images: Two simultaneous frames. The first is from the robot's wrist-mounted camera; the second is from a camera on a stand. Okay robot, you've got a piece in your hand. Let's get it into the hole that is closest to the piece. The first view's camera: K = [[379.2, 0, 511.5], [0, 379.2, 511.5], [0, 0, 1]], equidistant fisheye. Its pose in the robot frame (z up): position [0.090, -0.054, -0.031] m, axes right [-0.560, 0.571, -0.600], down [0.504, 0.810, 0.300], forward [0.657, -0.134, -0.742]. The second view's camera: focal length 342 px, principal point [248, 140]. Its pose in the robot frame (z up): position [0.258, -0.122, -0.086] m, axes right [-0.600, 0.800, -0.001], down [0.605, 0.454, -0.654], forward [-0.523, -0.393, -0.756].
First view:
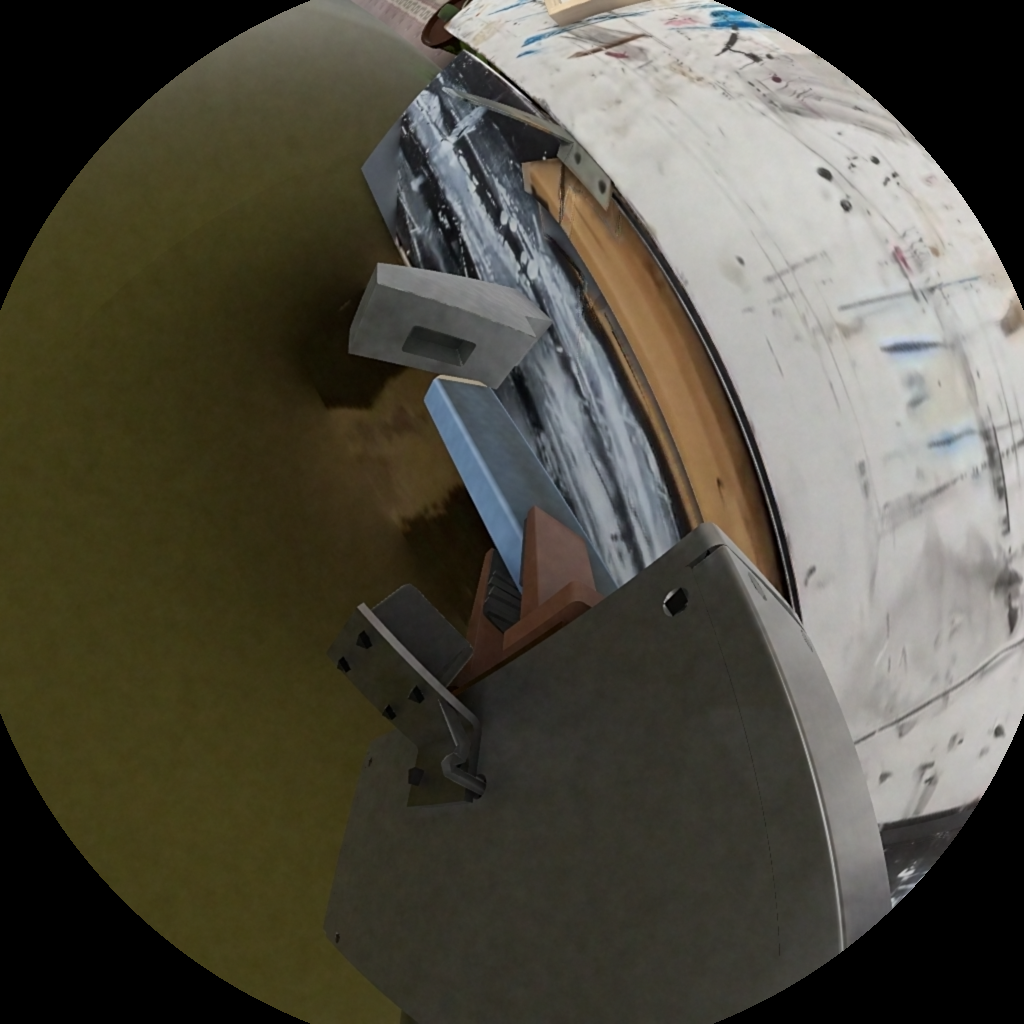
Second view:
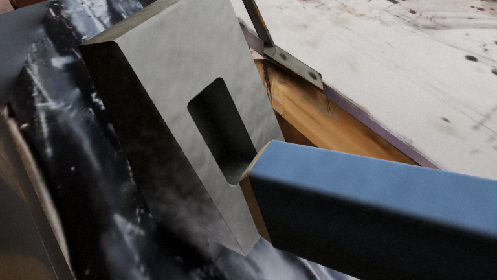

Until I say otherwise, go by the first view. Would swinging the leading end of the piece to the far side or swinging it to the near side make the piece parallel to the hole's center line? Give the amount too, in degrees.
1.0° to the near side
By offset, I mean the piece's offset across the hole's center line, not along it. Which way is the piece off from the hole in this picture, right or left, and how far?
Right, 3 mm
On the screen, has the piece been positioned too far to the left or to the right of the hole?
It has been positioned too far to the right.
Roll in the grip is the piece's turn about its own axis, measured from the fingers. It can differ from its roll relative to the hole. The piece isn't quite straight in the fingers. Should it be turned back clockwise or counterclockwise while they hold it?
It should be turned back clockwise, 9.4 degrees.
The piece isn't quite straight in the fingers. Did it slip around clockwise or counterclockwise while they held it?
It slipped around counterclockwise, 9.4 degrees.
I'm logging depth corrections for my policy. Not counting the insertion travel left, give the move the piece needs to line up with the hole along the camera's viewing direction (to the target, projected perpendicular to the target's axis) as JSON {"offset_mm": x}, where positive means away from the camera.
{"offset_mm": -17}
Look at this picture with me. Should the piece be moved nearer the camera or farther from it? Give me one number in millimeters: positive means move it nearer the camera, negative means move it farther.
+17 mm
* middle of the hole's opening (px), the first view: [439, 346]
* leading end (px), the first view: [455, 389]
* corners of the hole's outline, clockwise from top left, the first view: [413, 324], [477, 344], [462, 367], [400, 351]
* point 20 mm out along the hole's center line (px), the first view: [444, 368]
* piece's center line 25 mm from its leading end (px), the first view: [472, 417]
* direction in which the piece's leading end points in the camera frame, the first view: [-0.44, -0.79, 0.43]
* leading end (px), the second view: [261, 193]
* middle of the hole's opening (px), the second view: [226, 135]
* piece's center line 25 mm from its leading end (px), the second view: [333, 213]
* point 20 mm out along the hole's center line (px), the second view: [267, 142]
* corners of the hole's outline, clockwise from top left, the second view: [184, 104], [221, 74], [259, 158], [231, 190]
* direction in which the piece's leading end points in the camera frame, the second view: [-0.84, -0.16, 0.53]
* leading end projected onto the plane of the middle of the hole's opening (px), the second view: [220, 180]
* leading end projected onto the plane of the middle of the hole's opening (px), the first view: [449, 366]
